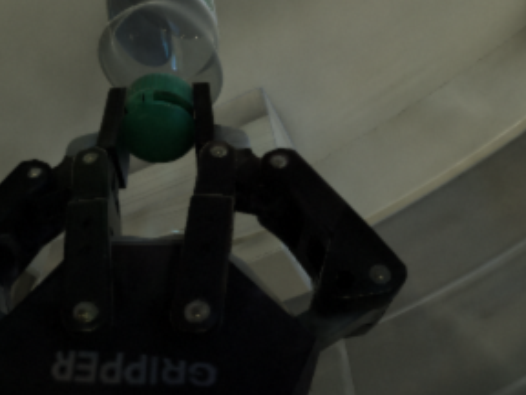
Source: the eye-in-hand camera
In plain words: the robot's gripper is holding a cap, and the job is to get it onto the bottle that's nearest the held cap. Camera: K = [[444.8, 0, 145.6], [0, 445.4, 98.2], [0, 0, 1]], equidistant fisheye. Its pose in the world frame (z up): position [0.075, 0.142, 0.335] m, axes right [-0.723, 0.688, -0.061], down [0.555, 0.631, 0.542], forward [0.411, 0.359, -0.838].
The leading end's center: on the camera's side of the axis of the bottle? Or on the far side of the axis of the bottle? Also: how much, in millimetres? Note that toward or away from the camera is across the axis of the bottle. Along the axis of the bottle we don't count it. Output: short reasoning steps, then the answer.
Leading end at (160, 103), bottle at (159, 96)
Gap along the axis ≈ 13.7 mm
Pushed straight on, it lands at (161, 86)
Its miss has a component of 10.8 px towards the camera
Scale that way ≈ 1.95 px/mm
Offset = 10.8 / 1.95 = 5.5 mm
Final answer: camera's side, 5.5 mm
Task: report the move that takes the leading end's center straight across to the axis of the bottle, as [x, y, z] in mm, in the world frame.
[4.3, 3.5, 0.0]
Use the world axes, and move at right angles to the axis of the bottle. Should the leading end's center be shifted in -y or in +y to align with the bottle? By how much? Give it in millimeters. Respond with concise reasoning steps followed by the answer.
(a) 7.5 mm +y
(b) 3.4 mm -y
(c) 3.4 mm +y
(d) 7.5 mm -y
Move right ≈ -0.6 mm, along [-0.70, 0.72, 0.00]
Move away from the camera ≈ 5.5 mm, along [0.72, 0.70, 0.00]
y: -0.6 × 0.72 + 5.5 × 0.7 = 3.4 mm
Final answer: c
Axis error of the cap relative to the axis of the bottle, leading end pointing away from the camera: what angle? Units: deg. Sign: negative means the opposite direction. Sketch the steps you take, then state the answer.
If it were straight, the cap would be seen about 34° from end-on
It's seen about 34° from end-on
Its rear end leans 34 - 34 = 0°
Final answer: 0
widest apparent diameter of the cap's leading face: 73 px
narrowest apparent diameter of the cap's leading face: 60 px
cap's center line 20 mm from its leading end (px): (158, 134)
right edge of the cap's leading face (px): (196, 106)
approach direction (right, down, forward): [0.06, -0.54, 0.84]
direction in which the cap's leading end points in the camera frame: [0.06, -0.55, 0.83]
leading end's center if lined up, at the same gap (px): (158, 114)
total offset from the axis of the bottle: 5.5 mm
